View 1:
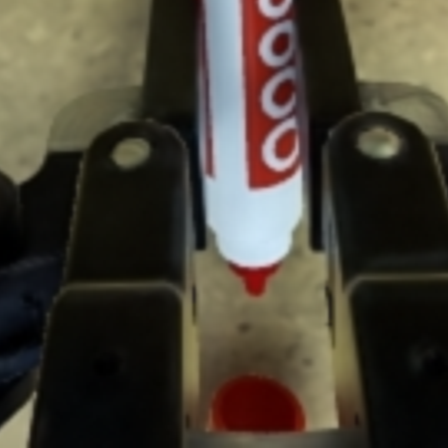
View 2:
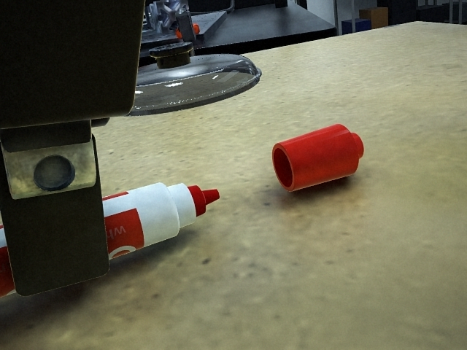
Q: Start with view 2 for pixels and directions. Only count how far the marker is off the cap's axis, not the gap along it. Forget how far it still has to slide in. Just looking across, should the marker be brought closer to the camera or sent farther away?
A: farther away

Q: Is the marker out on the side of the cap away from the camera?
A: No

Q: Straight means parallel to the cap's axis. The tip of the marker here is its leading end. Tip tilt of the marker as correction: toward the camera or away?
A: As correction, the tip should be tilted 9° toward the camera.

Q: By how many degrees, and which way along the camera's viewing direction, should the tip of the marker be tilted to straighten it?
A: 9° toward the camera

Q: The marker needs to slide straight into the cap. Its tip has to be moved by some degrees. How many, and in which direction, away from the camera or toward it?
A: 9 degrees, toward the camera.

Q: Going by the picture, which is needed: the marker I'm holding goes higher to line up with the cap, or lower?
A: higher
